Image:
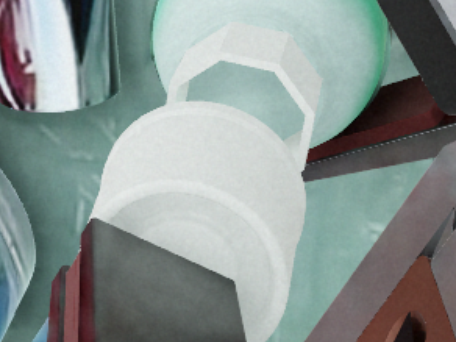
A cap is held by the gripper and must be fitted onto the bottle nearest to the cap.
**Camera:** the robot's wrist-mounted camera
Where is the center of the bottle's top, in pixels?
(236,125)

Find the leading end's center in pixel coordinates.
(204,191)

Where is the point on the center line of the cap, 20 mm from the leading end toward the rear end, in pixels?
(186,256)

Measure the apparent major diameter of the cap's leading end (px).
205 px

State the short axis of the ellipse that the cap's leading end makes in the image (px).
179 px

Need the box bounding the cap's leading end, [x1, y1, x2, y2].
[104, 97, 306, 280]

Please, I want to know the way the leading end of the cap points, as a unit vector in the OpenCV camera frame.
[0.22, -0.26, 0.94]

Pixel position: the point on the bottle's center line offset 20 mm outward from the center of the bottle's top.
(219,173)

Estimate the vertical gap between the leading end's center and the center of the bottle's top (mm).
17.0 mm

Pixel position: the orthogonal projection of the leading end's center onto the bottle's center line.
(221,165)

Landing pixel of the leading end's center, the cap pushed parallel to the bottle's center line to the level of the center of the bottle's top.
(219,149)

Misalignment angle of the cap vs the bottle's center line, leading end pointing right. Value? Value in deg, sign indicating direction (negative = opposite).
-3

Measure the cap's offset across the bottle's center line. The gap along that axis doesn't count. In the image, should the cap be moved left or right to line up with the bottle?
Right

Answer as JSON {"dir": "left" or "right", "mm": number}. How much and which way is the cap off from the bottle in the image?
{"dir": "left", "mm": 1.2}

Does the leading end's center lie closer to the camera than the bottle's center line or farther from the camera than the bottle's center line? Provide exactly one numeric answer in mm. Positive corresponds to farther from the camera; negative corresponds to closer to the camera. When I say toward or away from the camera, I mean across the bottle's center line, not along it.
5.1

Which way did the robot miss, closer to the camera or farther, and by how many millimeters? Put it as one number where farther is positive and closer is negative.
+5.1 mm

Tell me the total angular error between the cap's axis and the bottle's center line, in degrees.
4 degrees
